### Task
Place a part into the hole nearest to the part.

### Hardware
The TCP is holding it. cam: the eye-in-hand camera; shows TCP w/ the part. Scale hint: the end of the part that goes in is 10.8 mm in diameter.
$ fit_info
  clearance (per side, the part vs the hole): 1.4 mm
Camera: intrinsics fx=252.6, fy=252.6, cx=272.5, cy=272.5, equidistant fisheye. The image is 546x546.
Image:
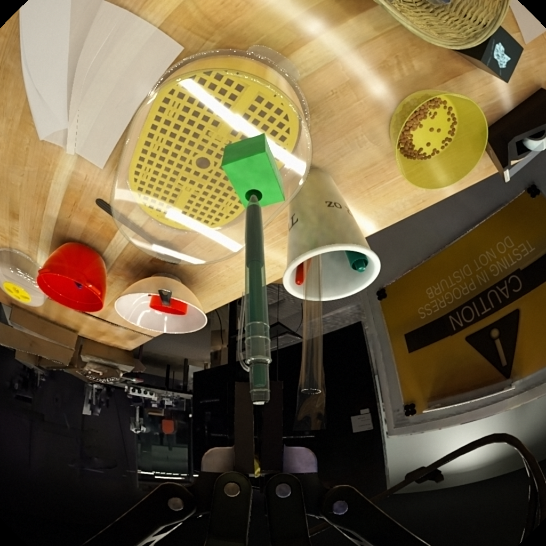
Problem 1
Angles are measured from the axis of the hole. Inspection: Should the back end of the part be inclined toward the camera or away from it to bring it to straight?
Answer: The back end should be inclined 7° away from the camera.

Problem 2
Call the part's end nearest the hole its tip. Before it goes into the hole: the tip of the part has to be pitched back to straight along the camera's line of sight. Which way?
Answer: Toward the lens

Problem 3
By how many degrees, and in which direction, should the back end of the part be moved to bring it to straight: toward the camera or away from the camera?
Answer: 7°, away from the camera

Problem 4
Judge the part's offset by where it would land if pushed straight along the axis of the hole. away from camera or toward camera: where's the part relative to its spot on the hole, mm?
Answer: toward camera, 8 mm

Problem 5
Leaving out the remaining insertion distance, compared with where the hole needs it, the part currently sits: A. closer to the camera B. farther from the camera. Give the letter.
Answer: A

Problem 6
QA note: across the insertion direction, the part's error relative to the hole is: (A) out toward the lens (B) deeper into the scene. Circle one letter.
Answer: A
